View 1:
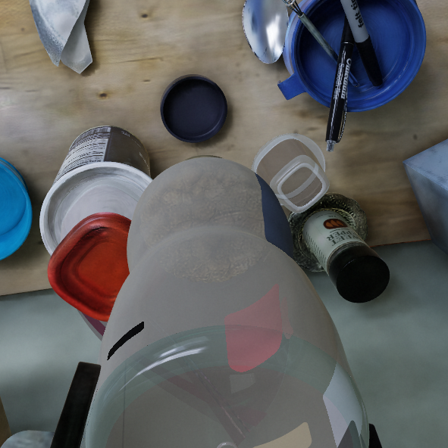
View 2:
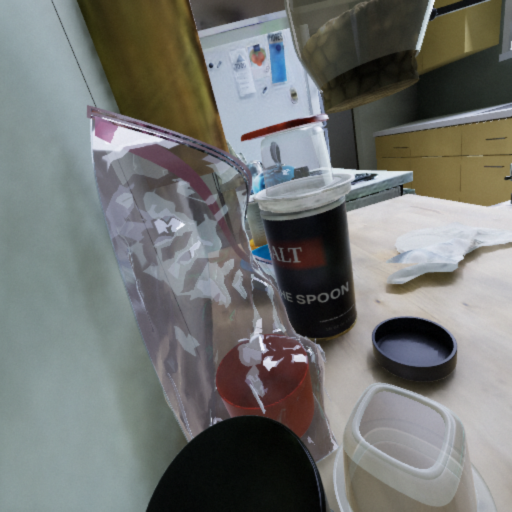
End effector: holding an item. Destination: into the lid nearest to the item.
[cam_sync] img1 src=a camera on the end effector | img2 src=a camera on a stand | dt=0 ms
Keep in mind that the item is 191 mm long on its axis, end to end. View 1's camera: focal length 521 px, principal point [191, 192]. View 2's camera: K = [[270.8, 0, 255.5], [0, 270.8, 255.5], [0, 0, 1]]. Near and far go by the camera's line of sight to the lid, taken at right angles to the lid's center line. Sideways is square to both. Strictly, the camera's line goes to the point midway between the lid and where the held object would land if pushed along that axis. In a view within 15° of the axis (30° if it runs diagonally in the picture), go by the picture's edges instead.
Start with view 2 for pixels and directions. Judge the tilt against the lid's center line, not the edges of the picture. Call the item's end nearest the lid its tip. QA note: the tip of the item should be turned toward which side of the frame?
Left

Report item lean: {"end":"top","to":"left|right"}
{"end":"top","to":"left"}

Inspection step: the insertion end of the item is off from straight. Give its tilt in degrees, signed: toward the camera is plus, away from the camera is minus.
4°

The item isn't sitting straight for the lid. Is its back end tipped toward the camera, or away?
Away

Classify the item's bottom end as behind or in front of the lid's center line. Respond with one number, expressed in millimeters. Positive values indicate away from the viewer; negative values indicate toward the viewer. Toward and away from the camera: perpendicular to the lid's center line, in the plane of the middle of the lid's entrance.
+4.8

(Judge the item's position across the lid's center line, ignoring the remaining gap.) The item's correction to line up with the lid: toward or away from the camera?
Toward
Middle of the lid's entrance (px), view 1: [194, 110]
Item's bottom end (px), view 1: [204, 198]
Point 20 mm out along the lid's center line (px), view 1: [196, 114]
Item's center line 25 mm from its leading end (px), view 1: [206, 215]
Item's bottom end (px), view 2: [369, 98]
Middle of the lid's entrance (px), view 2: [411, 338]
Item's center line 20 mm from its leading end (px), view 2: [364, 64]
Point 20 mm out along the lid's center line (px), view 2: [410, 320]
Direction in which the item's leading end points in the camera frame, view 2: [0.27, 0.92, 0.28]
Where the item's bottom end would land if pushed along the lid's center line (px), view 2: [388, 333]
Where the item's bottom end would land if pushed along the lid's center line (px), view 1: [181, 124]
